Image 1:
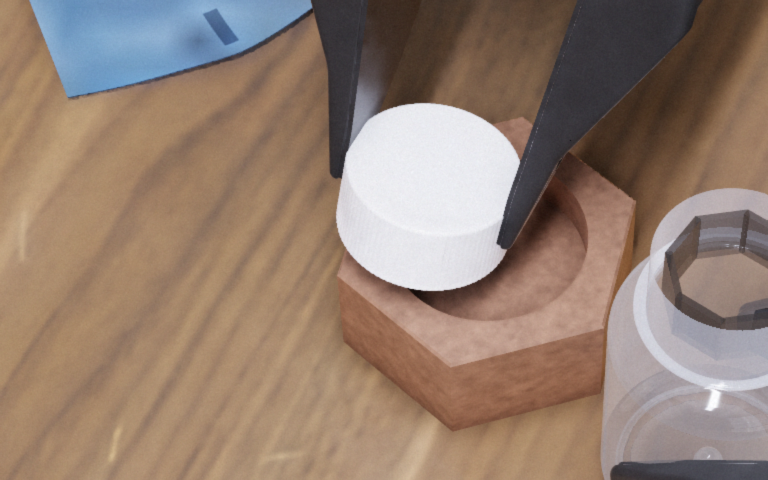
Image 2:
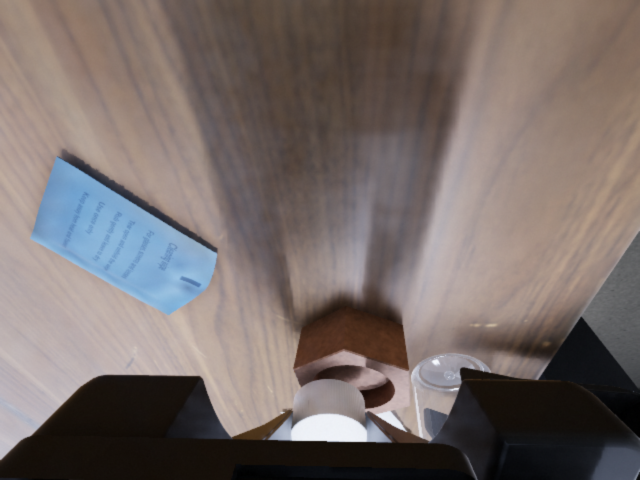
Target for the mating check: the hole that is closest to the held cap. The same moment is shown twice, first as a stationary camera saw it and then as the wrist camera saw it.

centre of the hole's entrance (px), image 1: (487, 236)
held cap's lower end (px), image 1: (423, 223)
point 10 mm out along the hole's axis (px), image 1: (487, 209)
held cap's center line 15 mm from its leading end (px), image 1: (432, 176)
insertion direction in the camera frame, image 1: [0.04, 0.56, 0.82]
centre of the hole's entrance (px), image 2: (352, 388)
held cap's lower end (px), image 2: (328, 403)
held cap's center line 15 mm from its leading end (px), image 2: (328, 433)
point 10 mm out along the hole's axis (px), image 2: (352, 408)
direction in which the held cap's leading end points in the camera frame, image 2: [0.03, -0.43, 0.90]
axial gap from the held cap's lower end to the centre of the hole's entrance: 5.9 mm
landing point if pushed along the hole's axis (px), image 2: (329, 392)
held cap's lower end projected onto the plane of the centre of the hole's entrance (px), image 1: (424, 239)

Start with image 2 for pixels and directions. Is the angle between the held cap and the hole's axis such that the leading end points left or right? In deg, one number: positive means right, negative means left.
-6

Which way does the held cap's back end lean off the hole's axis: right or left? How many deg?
right, 6°

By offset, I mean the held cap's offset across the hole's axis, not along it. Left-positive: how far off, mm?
12.0 mm

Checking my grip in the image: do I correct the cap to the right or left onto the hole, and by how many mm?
Right, 12.0 mm

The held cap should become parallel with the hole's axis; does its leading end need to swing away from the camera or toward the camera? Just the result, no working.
toward

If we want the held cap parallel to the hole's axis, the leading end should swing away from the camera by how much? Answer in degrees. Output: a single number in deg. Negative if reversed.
-10

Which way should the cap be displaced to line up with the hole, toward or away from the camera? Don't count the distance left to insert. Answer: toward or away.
toward

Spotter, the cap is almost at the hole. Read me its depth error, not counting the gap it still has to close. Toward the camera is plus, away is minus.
-6.1 mm
